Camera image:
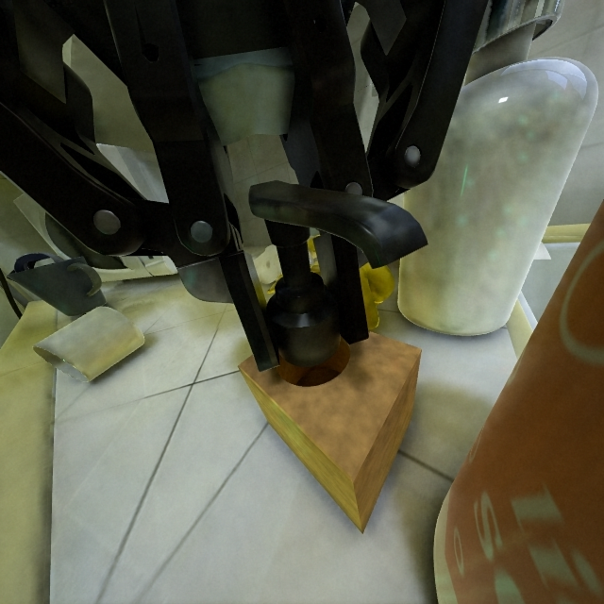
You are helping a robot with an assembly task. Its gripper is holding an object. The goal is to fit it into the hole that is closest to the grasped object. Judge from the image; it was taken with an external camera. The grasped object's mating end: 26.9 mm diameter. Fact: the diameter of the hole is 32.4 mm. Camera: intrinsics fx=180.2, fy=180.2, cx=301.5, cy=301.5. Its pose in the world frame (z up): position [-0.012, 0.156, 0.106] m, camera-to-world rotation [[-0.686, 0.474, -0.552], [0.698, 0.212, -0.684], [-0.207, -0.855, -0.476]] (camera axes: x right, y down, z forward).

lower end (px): (308, 339)
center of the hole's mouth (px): (311, 352)
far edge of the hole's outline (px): (306, 330)
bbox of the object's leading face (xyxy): [277, 317, 340, 368]
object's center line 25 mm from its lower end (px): (298, 291)
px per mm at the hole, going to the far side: 1.7
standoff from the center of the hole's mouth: 6 mm
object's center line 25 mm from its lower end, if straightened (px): (295, 286)
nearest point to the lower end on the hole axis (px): (309, 342)

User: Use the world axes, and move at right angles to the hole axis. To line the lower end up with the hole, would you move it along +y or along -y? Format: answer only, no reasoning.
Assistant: +y

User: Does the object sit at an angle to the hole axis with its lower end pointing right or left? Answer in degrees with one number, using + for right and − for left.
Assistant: -1

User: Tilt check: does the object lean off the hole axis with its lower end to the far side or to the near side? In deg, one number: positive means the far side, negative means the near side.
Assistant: 9

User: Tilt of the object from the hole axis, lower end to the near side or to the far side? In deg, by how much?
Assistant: 9° to the far side

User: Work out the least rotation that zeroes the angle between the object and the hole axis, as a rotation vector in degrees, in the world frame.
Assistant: [8, -5, 0]

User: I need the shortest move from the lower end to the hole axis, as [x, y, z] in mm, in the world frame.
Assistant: [1.3, 1.6, 0.0]

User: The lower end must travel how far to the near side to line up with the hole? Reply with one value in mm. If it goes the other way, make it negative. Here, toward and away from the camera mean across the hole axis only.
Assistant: 2

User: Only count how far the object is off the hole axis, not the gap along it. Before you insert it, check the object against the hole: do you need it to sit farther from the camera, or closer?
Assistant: Closer
